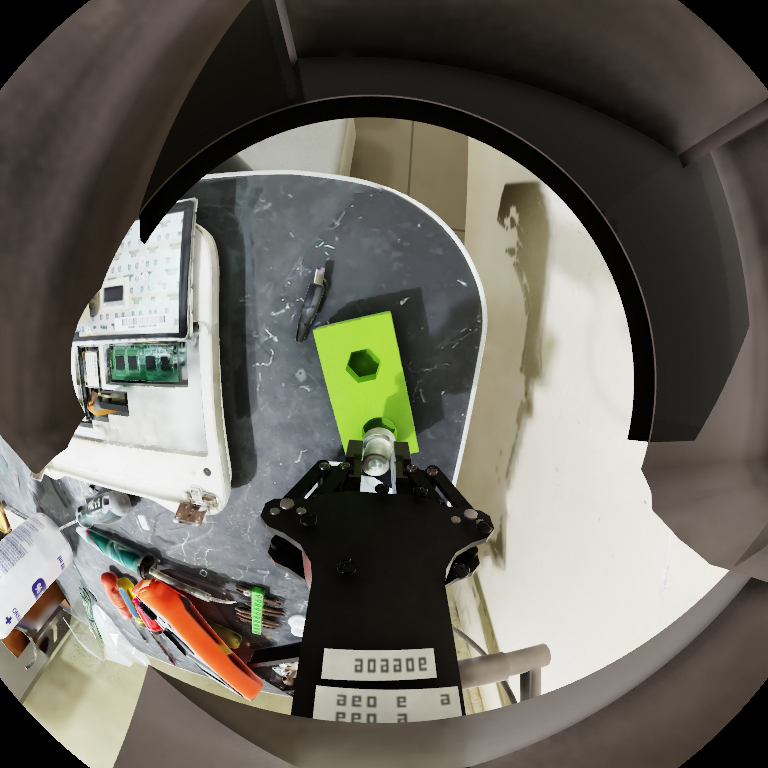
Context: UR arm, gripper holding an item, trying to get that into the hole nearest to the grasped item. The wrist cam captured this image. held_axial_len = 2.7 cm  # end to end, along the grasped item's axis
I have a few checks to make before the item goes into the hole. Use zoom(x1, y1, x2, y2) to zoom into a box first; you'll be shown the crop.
zoom(330, 410, 430, 510)
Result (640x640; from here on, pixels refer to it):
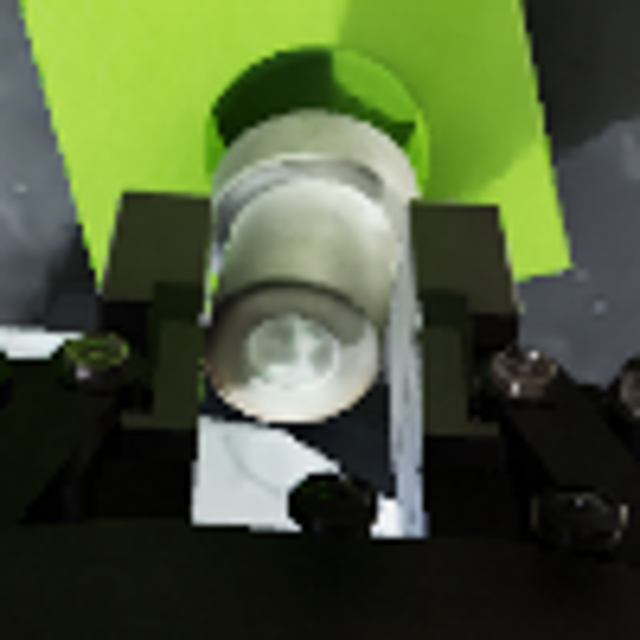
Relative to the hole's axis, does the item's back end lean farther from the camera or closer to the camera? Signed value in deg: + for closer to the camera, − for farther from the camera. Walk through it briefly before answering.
If it were straight, the item would be seen about 24° from end-on
It's seen about 34° from end-on
Its back end leans 34 - 24 = 10° farther from the camera, so its leading end points closer to the camera
Answer: -10
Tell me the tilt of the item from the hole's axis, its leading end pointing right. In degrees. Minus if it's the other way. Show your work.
Leading end at [315, 198]
20 mm back along its center line: [315, 325]
If it were straight, that would be at [317, 291]
The difference has a component of 3.1 px left
At about 11.37 px/mm, that's 3.1 / 11.37 = 0.3 mm
Its back end leans asin(0.3 / 20) = 1° that way, so its leading end points right
Answer: 1
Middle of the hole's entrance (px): [316, 155]
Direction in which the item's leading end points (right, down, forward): [-0.01, -0.41, 0.91]
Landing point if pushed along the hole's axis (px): [314, 170]
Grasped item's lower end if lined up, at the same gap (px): [317, 183]
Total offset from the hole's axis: 1.7 mm
